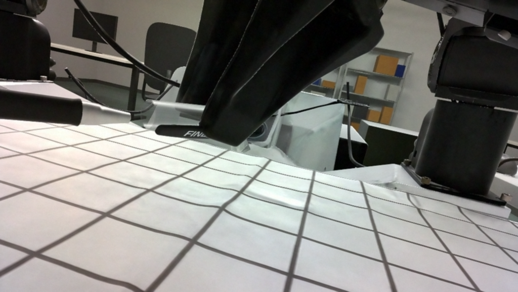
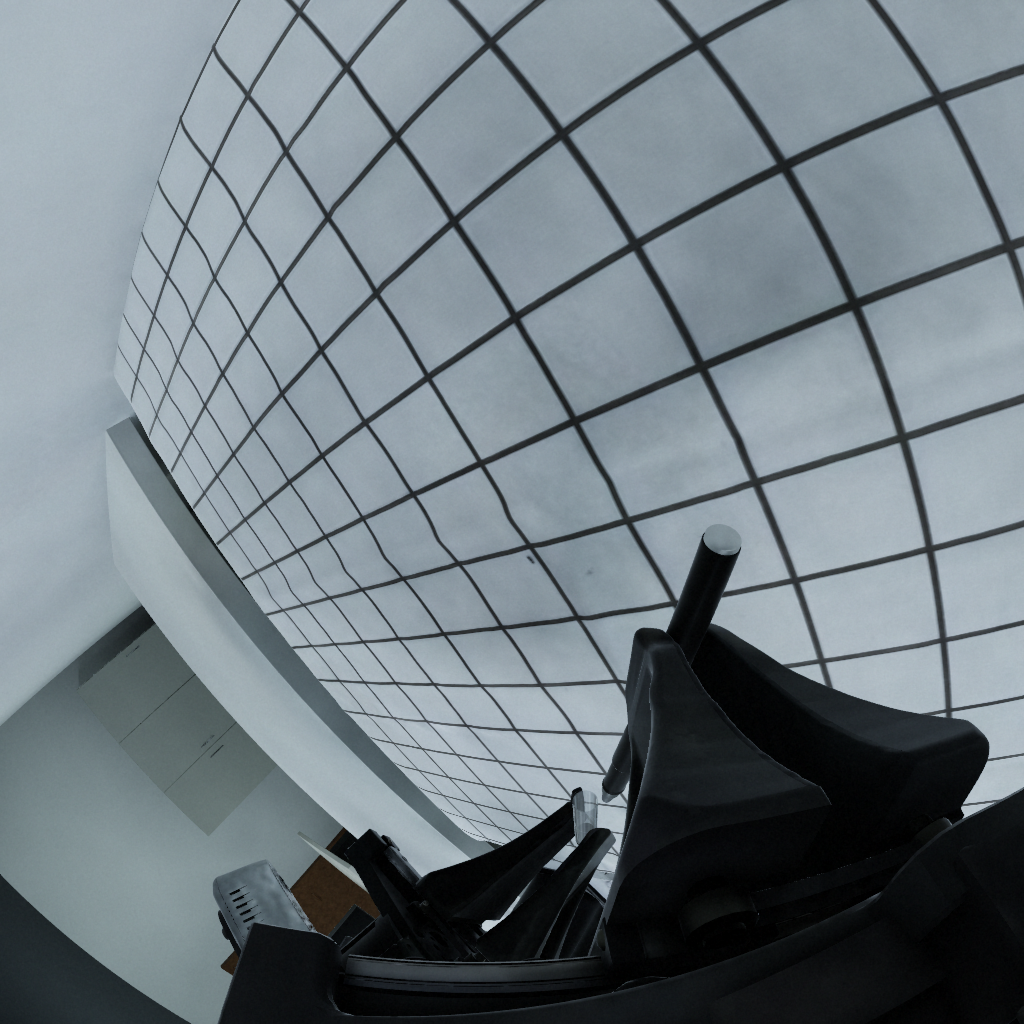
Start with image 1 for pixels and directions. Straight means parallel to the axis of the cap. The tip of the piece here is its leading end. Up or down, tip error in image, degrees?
Down 3°

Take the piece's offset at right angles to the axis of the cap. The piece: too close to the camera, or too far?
Too far

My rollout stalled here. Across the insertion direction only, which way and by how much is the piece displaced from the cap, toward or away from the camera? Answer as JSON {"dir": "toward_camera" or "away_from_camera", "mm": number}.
{"dir": "away_from_camera", "mm": 8}

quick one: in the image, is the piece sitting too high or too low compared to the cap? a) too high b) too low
b

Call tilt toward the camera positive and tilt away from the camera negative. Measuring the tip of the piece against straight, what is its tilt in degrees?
+10°
